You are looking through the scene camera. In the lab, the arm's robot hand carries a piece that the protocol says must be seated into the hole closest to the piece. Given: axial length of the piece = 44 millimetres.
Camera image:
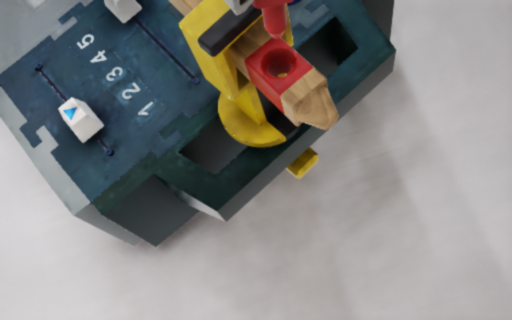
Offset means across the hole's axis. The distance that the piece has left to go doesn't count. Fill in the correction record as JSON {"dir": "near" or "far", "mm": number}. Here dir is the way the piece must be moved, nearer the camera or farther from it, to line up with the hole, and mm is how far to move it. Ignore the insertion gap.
{"dir": "far", "mm": 2.7}
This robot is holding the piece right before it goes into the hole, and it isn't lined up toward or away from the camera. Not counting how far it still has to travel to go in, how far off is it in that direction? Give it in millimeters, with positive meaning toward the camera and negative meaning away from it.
+2.7 mm
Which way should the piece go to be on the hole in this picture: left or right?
left
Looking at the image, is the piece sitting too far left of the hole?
No
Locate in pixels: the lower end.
(277, 35)
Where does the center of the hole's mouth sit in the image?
(278, 63)
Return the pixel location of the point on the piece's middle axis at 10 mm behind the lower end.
(274, 13)
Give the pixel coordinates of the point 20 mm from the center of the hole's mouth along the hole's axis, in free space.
(270, 29)
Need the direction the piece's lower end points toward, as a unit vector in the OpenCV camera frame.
[0.12, 0.41, 0.90]
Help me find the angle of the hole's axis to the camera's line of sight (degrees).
33.1 degrees
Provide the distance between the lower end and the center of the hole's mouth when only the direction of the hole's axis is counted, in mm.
19.9 mm
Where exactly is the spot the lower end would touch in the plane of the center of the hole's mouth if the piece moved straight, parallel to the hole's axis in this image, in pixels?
(284, 68)
